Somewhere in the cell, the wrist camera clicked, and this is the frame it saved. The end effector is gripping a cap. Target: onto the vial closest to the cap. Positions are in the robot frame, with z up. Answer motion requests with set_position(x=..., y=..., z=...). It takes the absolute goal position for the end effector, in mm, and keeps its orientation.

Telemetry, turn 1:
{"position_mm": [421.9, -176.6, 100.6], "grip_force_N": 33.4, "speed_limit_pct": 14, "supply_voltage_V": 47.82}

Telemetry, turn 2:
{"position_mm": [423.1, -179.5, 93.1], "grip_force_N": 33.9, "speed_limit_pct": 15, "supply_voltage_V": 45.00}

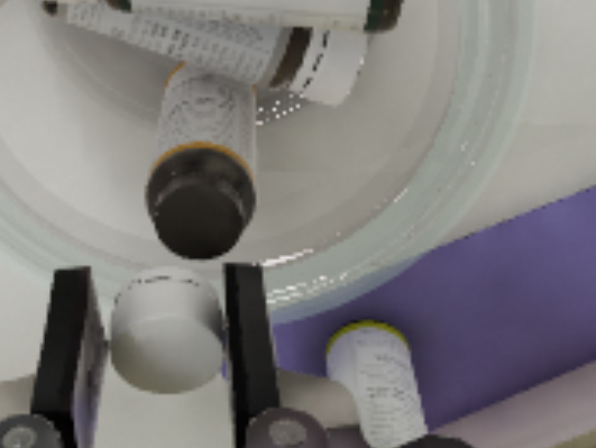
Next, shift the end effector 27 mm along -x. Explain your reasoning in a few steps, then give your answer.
Now at [423.1, -179.5, 93.1]
Move by [-27.0, 0.0, 0.0]
x: 423.1 - 27.0 = 396.1
y: -179.5 + 0.0 = -179.5
z: 93.1 + 0.0 = 93.1
Answer: set_position(x=396.1, y=-179.5, z=93.1)

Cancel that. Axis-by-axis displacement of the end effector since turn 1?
[1.2, -2.9, -7.5]
